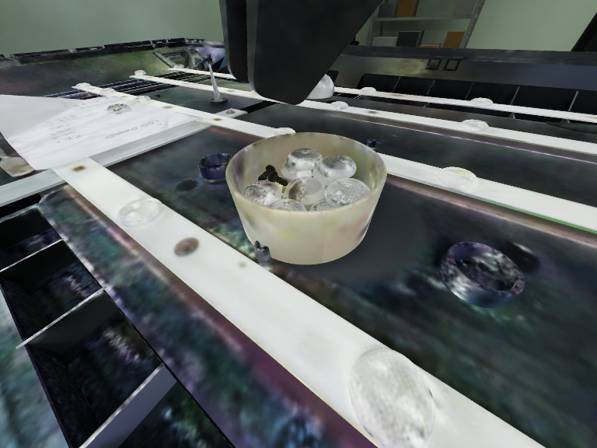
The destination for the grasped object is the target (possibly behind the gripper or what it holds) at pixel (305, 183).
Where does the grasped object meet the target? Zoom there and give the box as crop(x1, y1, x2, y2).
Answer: crop(200, 20, 430, 250)
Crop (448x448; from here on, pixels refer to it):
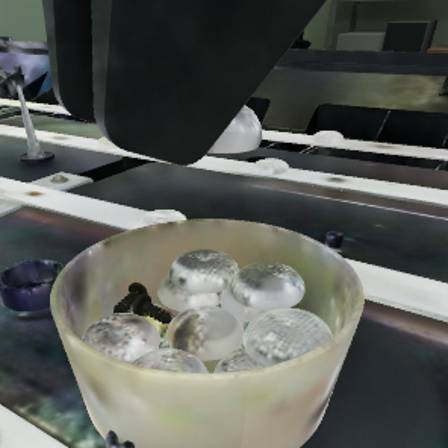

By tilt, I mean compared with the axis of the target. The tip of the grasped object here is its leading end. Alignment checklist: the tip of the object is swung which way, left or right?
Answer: left

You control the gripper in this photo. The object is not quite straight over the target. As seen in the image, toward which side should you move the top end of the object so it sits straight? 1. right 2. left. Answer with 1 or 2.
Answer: 2

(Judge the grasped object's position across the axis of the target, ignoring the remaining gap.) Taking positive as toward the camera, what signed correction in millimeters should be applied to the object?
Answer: -7.1 mm

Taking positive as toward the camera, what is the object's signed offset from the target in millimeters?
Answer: +7.1 mm

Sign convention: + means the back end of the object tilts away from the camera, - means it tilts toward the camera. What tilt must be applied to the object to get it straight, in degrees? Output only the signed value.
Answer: -2

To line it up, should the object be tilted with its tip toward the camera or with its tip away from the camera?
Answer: Tilt it 2° with its tip away from the camera.

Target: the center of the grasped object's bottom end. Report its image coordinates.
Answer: (200, 138)

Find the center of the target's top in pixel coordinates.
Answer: (205, 318)

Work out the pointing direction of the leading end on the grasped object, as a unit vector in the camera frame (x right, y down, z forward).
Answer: [-0.07, 0.74, 0.67]

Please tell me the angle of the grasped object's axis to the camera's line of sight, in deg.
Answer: 80

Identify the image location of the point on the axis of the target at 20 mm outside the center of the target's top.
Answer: (205, 212)

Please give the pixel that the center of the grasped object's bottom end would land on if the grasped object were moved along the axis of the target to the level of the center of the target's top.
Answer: (202, 340)
